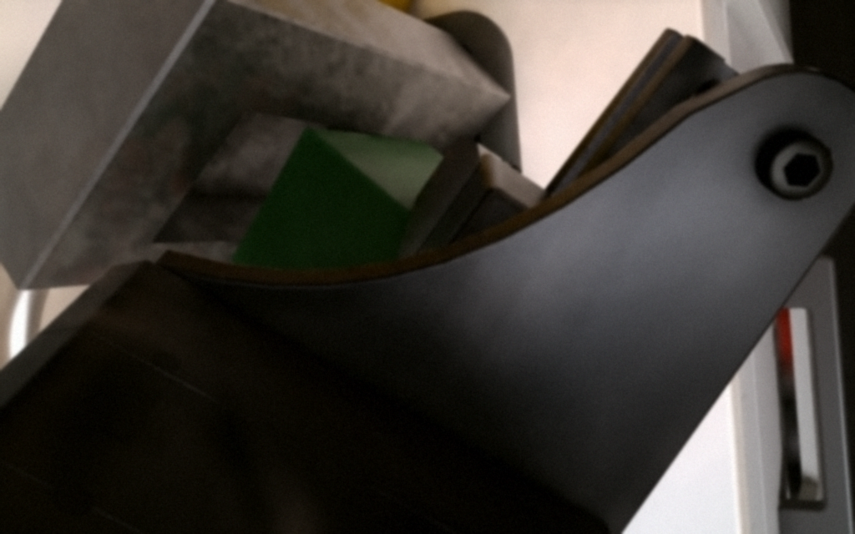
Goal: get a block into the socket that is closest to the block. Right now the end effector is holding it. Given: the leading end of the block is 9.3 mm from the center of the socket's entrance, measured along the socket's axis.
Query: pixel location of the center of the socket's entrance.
x=282, y=185
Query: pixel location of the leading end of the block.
x=334, y=194
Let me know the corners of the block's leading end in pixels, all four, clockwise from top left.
x=304, y=125, x=422, y=139, x=356, y=244, x=228, y=260
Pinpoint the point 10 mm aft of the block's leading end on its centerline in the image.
x=375, y=228
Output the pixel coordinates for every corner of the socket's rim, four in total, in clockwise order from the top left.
x=246, y=110, x=391, y=136, x=307, y=238, x=150, y=243
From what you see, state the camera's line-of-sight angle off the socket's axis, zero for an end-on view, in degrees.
62
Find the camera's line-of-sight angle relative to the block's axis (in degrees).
64
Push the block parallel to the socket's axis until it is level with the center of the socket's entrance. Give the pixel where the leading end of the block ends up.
x=304, y=157
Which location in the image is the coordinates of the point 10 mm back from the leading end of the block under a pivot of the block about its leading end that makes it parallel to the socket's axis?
x=368, y=235
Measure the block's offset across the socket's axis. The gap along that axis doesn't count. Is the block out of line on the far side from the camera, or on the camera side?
On the camera side, 3.0 mm.
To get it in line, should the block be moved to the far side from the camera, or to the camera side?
To the far side from the camera, 3.0 mm.
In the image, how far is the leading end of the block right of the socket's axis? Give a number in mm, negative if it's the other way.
6.3
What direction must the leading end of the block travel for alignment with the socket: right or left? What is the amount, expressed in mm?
6.3 mm left
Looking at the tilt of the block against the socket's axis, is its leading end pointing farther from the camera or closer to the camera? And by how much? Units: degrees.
1° farther
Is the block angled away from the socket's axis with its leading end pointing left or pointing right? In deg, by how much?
9° left
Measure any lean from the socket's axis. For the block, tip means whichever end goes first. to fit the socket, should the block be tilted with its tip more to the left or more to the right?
right
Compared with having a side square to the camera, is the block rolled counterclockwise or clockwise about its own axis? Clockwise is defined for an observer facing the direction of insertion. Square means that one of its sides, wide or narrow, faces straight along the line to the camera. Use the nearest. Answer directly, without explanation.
Counterclockwise
